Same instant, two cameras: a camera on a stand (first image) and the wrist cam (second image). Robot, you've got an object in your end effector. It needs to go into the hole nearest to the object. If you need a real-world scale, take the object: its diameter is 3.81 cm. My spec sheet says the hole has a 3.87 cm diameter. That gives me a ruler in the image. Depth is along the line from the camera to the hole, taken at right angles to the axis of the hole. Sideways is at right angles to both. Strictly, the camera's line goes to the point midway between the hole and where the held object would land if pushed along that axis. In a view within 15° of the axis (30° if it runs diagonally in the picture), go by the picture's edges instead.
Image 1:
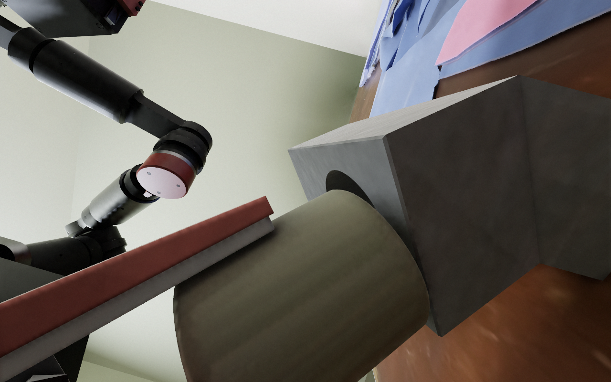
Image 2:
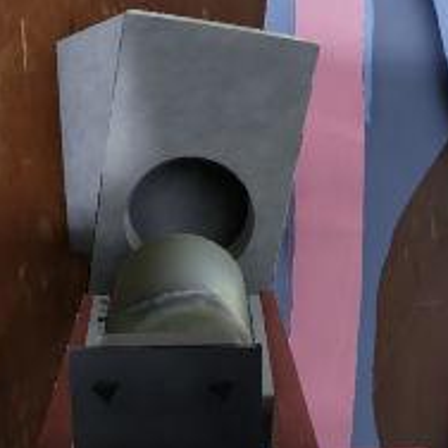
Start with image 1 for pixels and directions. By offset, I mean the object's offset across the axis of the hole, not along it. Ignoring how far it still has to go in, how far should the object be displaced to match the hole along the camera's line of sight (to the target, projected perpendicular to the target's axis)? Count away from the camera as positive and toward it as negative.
+17 mm
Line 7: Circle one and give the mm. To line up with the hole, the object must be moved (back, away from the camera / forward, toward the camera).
Back, away from the camera, 17 mm
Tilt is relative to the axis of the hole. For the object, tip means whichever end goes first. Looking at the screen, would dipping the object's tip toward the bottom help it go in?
Yes
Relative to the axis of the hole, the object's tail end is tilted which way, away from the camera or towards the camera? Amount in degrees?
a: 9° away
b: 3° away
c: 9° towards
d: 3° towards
d
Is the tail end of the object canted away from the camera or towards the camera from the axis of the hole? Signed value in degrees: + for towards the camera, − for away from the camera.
+3
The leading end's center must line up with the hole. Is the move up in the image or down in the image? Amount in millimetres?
up, 10 mm
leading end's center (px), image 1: [368, 251]
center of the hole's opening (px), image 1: [353, 219]
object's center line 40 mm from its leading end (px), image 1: [223, 345]
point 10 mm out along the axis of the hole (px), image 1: [329, 232]
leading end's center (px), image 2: [180, 291]
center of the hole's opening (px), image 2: [189, 220]
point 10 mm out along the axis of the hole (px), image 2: [190, 230]
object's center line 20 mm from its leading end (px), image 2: [179, 323]
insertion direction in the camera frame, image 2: [0.01, -0.32, 0.95]
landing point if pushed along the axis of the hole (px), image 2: [179, 281]
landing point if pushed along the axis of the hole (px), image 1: [390, 238]
